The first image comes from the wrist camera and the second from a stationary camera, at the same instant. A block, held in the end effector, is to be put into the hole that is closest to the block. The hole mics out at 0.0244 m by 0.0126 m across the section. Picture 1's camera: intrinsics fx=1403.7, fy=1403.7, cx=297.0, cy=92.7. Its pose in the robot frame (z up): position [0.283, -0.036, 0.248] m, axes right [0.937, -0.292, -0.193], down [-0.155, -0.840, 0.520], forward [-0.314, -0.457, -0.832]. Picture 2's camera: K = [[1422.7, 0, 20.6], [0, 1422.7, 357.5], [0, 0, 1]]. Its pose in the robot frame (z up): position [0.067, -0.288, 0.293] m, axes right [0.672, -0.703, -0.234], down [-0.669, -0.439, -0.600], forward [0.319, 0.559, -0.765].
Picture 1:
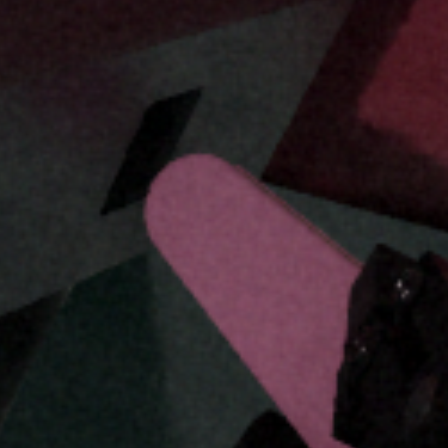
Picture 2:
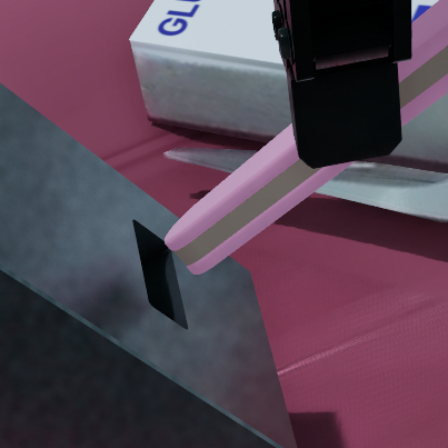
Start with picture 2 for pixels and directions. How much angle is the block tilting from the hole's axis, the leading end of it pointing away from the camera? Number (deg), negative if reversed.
1
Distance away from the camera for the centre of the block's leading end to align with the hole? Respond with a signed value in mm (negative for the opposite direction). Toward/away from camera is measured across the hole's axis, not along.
0.3
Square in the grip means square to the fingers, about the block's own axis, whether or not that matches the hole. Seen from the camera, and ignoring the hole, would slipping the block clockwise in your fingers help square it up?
No
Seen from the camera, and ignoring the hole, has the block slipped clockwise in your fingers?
Yes
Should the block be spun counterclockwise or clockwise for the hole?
Counterclockwise
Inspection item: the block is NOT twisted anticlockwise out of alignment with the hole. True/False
True
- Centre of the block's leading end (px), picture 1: (172, 176)
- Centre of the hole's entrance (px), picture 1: (150, 152)
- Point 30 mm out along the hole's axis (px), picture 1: (280, 282)
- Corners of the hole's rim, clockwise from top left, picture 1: (148, 104), (205, 85), (152, 195), (97, 217)
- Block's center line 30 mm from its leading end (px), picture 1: (299, 310)
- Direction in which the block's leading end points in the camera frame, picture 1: [-0.65, -0.62, 0.43]
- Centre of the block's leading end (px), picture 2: (179, 254)
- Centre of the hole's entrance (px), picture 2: (160, 273)
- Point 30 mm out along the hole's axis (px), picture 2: (278, 192)
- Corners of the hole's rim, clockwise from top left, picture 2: (131, 217), (169, 245), (189, 331), (149, 304)
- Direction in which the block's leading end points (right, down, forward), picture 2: [-0.67, 0.54, 0.51]
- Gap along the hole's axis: 5.9 mm
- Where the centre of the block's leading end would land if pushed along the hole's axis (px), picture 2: (156, 270)
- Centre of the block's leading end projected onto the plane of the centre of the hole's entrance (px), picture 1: (147, 151)
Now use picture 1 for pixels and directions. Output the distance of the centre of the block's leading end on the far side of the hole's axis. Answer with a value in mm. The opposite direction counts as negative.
-1.0
